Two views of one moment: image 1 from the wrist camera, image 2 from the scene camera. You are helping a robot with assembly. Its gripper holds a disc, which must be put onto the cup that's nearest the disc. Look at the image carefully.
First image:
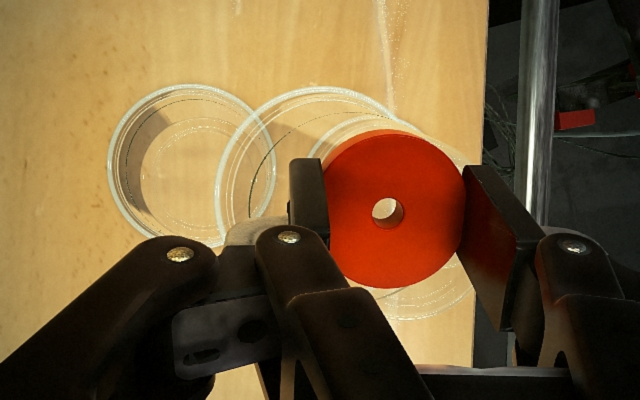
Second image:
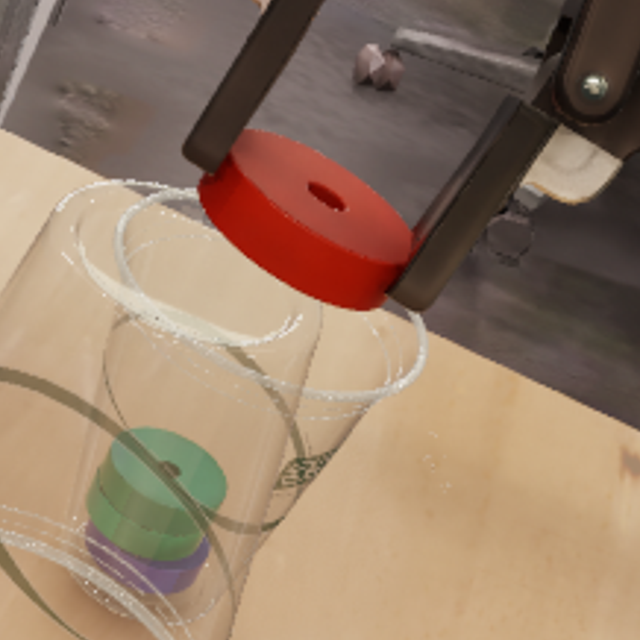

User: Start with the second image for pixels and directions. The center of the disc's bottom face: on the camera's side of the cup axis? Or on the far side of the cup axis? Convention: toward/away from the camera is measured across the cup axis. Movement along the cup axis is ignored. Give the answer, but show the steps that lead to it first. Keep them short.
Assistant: The second image: leading end at (290,242), cup at (184,274)
The first image: leading end at (383,203), cup at (409,229)
Let g be the gap along the axis, d the offset away from the second image's camera, and s the offset to the right in the second image
s ≈ 14.2 mm
In the second image it looks 12.3 mm out along the axis: 0.87 g + 0.5 d - 0.01 s = 12.3
In the first image it looks -3.6 mm across the axis (down is positive): 0.93 d + 0.36 s = -3.6
Solving: g = 19.7 mm, d = -9.4 mm
Final answer: Camera's side
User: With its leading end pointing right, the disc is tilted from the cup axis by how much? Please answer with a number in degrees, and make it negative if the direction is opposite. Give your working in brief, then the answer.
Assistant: Leading end at (290,242)
10 mm back along its center line: (322,195)
If it were straight, that would be at (314,194)
The difference has a component of 8.4 px right
At about 6.09 px/mm, that's 8.4 / 6.09 = 1.4 mm
Its back end leans asin(1.4 / 10) = 8° that way, so its leading end points left
Final answer: -8
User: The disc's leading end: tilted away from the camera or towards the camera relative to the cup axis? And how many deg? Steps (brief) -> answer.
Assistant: If it were straight, the disc would be seen about 62° from end-on
It's seen about 70° from end-on
Its back end leans 70 - 62 = 8° away from the camera, so its leading end points towards the camera
Final answer: Towards, 8°
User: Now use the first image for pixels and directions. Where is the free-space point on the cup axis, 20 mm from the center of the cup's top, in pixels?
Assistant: (437,239)
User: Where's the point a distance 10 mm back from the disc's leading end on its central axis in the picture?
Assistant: (390,213)
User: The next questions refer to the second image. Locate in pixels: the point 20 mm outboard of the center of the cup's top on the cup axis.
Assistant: (226,182)
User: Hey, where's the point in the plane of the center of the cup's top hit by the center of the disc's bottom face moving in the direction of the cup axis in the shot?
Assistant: (247,333)
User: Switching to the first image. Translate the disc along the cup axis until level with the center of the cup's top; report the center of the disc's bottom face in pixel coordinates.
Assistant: (361,196)
